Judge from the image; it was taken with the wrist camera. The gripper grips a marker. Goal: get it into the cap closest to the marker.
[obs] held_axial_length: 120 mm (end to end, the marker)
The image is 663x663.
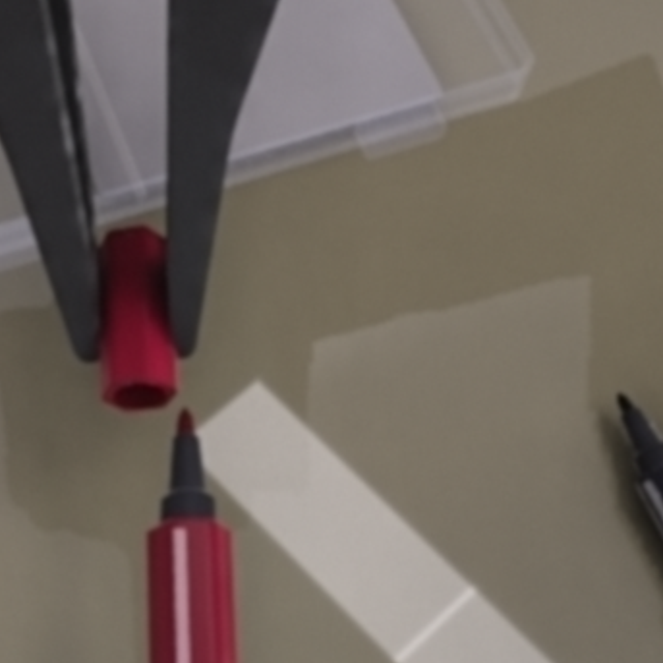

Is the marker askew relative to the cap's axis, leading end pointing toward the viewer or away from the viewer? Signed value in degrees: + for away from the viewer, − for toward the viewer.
0

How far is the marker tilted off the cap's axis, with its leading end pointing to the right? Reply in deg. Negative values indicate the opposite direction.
1

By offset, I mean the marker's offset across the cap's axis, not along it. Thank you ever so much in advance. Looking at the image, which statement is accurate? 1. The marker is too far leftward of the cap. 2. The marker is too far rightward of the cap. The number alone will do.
2

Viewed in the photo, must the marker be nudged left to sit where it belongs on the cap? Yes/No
Yes

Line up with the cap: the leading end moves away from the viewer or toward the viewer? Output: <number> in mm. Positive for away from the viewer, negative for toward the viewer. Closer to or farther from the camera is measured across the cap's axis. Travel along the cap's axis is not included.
11.2

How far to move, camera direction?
11.2 mm away from the camera.
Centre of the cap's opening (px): (139, 396)
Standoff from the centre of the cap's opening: 7.6 mm
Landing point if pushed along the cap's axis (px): (182, 356)
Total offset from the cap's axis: 12.8 mm
